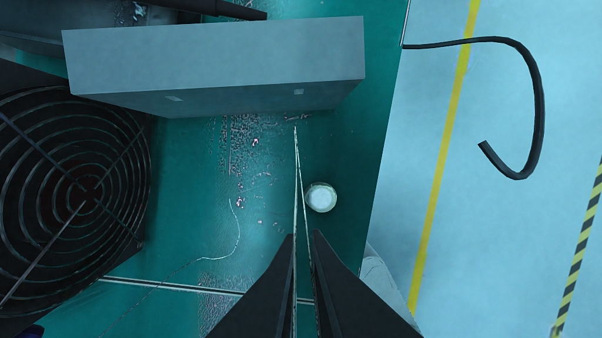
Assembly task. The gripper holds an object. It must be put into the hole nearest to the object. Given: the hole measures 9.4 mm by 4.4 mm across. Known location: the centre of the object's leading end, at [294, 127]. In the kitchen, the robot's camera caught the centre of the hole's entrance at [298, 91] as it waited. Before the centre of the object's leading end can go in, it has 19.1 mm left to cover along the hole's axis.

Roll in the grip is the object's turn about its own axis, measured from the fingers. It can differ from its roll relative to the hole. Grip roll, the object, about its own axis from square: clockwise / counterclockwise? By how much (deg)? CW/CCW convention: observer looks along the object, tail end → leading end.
Can't tell exactly from this view: somewhere between 25 degrees clockwise and 15 degrees counterclockwise. A closer look or another angle would help.
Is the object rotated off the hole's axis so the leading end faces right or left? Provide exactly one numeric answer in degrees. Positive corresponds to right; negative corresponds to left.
0
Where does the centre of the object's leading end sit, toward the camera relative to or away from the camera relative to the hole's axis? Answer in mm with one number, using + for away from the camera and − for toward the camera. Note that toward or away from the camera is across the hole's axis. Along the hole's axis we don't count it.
-0.4
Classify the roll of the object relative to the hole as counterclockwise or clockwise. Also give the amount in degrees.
Hard to tell from this view: somewhere between 3 degrees clockwise and 36 degrees counterclockwise. A closer look or another angle would help.
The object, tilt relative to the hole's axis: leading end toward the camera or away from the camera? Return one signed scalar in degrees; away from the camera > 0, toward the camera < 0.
15
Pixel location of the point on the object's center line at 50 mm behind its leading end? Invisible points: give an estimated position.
[300, 220]
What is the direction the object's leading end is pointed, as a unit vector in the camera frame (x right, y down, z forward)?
[-0.06, -0.98, 0.17]
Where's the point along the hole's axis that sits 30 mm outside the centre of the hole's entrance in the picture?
[302, 147]
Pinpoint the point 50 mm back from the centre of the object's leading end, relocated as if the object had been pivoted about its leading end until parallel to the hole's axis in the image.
[300, 215]
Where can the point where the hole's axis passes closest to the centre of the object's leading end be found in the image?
[300, 127]
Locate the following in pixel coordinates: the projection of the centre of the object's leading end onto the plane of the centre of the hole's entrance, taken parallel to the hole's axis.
[292, 91]
